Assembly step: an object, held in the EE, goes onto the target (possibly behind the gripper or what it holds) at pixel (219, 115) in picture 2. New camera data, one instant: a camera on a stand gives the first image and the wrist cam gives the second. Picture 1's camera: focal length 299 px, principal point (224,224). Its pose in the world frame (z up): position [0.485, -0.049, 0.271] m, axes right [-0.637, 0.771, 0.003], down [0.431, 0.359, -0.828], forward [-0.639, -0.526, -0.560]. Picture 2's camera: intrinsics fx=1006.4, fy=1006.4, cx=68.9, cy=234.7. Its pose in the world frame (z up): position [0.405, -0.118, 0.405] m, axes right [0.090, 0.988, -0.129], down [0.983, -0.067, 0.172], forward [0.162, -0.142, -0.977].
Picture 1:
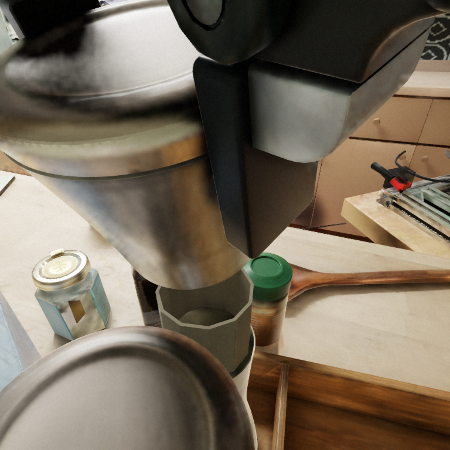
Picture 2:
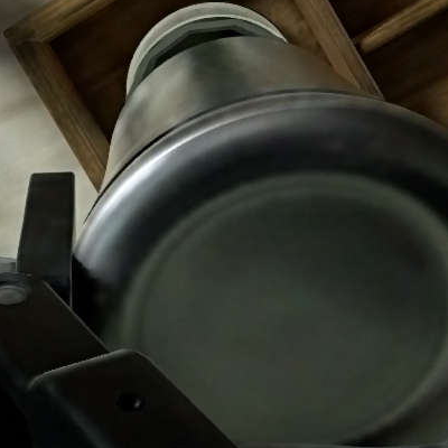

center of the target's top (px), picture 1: (205,287)
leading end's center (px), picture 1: (193,228)
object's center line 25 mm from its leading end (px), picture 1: (177,174)
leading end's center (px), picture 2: (236,159)
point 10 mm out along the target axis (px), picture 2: (220,118)
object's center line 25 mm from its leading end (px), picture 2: (256,215)
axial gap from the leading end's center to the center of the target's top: 36 mm
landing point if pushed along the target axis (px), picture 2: (231,143)
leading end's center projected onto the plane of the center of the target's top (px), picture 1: (198,298)
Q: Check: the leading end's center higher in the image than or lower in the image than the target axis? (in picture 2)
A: lower
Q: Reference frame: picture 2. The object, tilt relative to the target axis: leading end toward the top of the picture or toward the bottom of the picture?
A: up
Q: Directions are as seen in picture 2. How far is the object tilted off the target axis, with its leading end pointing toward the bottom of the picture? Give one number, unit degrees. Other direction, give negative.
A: -16
